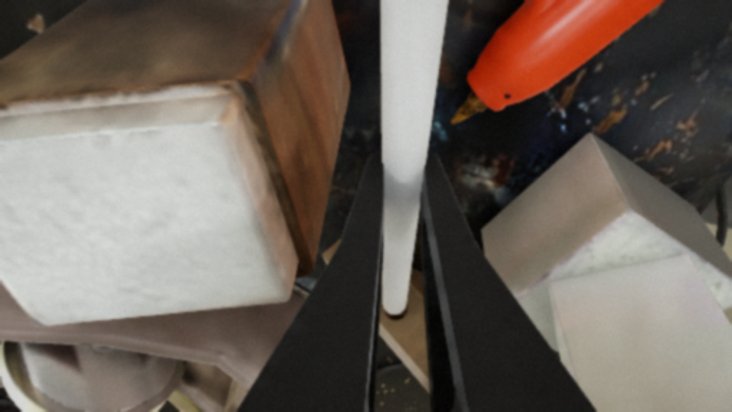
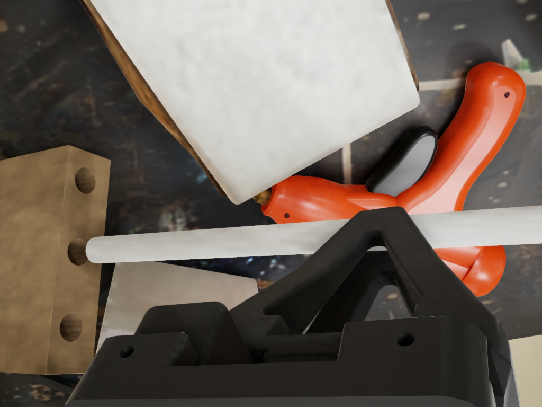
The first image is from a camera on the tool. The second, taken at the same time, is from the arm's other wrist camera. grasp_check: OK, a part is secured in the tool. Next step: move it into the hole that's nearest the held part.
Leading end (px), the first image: [394, 303]
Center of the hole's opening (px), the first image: [395, 308]
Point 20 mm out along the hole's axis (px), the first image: [393, 297]
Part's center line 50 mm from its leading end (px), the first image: [396, 266]
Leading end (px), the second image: [94, 250]
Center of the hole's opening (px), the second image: [78, 251]
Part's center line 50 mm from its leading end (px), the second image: [200, 244]
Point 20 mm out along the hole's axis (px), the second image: [114, 248]
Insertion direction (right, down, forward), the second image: [-0.85, 0.10, 0.51]
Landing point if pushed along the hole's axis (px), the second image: [78, 251]
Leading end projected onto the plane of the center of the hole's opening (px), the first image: [395, 308]
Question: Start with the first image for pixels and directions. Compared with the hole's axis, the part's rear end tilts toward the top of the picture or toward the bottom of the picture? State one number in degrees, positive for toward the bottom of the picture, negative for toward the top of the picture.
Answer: -2
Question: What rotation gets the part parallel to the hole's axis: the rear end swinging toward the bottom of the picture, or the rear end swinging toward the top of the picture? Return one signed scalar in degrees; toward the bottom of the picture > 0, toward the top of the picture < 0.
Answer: 2
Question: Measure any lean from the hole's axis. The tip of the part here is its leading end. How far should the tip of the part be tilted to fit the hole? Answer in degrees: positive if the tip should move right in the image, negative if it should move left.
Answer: +4°
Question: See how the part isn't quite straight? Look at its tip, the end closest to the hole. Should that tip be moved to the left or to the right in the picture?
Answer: Right
